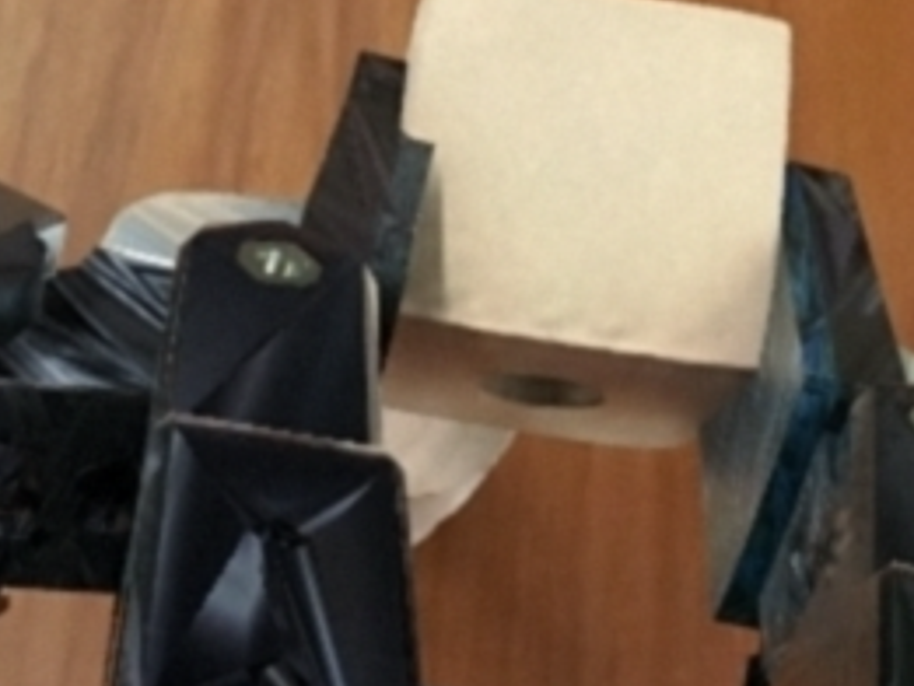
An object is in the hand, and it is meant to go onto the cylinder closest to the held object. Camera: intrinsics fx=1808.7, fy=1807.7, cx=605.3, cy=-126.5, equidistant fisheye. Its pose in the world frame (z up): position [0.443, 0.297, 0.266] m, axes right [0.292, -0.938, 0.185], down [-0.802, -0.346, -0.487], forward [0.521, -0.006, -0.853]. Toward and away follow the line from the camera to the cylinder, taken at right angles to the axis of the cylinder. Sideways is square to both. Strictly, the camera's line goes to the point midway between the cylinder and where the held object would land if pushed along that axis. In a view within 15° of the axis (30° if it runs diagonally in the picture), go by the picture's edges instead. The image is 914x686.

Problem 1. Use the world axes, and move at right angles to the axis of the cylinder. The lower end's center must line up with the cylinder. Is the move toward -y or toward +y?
+y
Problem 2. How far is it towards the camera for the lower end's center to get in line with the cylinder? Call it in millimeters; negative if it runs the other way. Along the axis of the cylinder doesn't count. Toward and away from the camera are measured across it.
+4
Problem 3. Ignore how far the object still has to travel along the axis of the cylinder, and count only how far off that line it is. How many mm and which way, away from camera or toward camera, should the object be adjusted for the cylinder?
4 mm toward the camera.
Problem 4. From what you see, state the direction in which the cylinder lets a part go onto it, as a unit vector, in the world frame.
[0.00, 0.00, -1.00]
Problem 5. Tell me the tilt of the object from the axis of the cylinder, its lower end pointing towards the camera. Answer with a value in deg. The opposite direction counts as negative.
0
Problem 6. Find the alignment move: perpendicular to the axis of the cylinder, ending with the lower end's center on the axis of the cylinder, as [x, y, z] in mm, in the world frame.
[-3.1, 8.6, 0.0]
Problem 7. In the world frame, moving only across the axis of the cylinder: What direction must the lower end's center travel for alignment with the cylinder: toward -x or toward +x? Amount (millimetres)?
-x, 3 mm
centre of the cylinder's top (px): [398, 364]
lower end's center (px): [532, 274]
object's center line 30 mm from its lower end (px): [597, 156]
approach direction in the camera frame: [-0.18, 0.49, 0.85]
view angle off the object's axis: 19 degrees
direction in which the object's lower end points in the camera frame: [-0.20, 0.49, 0.85]
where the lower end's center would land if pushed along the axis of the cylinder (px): [484, 366]
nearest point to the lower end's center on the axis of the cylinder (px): [429, 272]
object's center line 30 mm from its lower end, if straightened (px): [593, 157]
